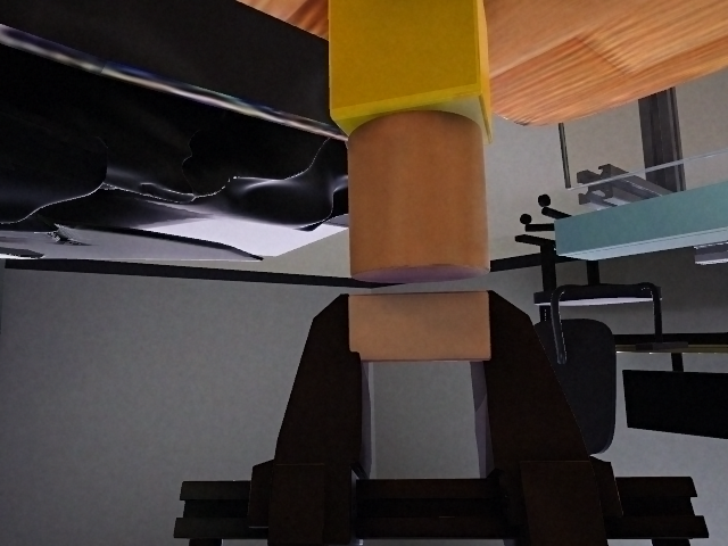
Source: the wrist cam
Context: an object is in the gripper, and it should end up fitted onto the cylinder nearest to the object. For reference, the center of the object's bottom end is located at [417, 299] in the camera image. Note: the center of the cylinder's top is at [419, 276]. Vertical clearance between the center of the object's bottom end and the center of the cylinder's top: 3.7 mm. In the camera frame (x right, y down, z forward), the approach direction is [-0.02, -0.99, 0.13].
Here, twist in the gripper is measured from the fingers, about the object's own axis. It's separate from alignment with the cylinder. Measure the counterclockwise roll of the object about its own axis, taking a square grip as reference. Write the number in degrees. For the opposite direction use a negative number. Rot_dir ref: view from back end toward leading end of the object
1.6
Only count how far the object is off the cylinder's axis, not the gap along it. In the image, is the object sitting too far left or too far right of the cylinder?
Left
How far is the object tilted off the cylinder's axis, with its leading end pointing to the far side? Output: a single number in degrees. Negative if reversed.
2.6
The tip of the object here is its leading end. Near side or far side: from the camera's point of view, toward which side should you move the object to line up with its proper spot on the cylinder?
Near side
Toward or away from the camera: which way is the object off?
Away from the camera
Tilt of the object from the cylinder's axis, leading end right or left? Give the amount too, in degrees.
0.3° right
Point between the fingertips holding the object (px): [417, 315]
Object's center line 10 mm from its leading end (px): [418, 341]
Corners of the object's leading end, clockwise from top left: [347, 293], [488, 289], [474, 304], [363, 307]
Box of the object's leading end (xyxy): [347, 289, 488, 307]
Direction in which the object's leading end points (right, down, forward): [-0.01, -0.99, 0.17]
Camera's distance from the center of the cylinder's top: 10.5 cm
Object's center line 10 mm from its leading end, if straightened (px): [419, 341]
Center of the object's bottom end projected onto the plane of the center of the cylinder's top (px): [416, 284]
